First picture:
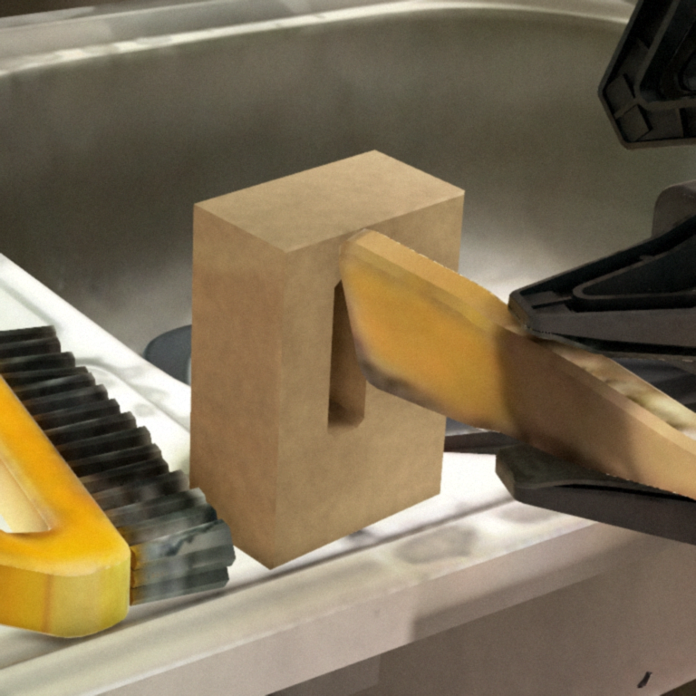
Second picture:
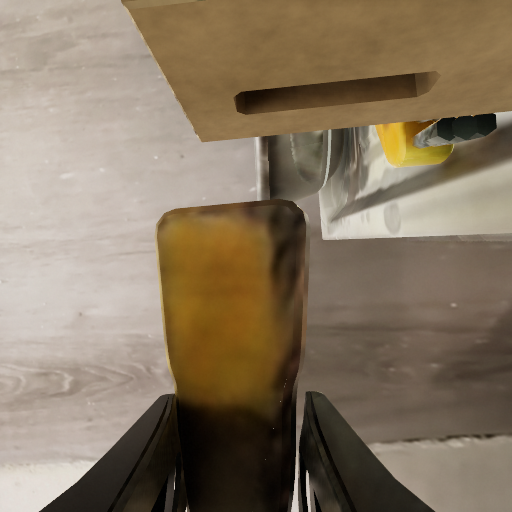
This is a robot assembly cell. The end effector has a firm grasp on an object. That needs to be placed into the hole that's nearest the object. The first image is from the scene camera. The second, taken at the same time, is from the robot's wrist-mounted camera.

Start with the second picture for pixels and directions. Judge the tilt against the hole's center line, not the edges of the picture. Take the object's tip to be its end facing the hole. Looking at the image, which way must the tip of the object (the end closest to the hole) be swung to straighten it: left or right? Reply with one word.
left

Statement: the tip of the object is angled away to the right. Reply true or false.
true

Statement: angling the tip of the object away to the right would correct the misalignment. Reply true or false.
false

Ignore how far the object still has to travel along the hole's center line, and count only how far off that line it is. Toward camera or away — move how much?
14.1 mm toward the camera.

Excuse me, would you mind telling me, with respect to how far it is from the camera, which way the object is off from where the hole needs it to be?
Too far from the camera

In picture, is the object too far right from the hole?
No

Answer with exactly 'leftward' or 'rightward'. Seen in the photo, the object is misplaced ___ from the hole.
leftward

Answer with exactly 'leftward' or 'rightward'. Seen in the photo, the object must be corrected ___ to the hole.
rightward
